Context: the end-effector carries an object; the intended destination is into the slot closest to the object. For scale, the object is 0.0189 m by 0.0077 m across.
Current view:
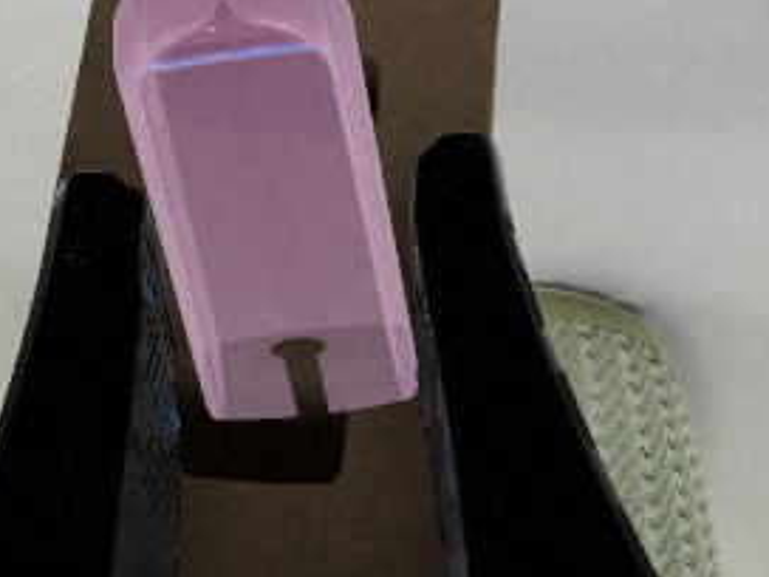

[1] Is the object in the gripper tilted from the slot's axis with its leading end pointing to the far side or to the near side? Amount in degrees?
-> 1 degree to the far side
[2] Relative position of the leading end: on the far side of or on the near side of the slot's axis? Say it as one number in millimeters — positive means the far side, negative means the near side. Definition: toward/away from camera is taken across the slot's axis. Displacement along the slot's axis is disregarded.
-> 1.8
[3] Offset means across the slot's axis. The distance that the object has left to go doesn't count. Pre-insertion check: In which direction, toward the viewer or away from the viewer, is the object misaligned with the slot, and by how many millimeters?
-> Away from the viewer, 1.8 mm
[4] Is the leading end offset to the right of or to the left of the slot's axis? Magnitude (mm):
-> 8.1 mm right
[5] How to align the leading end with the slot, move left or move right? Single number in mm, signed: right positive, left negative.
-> -8.1
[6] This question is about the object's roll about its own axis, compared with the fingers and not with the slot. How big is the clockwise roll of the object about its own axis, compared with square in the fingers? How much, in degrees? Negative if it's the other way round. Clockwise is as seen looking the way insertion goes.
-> -3
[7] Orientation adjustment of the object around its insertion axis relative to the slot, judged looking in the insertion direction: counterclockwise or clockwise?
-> clockwise
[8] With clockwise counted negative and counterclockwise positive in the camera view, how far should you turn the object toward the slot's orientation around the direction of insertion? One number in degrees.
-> -12°
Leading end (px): (309, 371)
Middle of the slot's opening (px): (228, 424)
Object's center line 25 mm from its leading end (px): (286, 269)
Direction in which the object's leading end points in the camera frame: [0.10, 0.50, 0.86]
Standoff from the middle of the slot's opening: 2.8 mm
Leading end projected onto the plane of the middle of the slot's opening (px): (311, 382)
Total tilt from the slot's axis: 1 degree
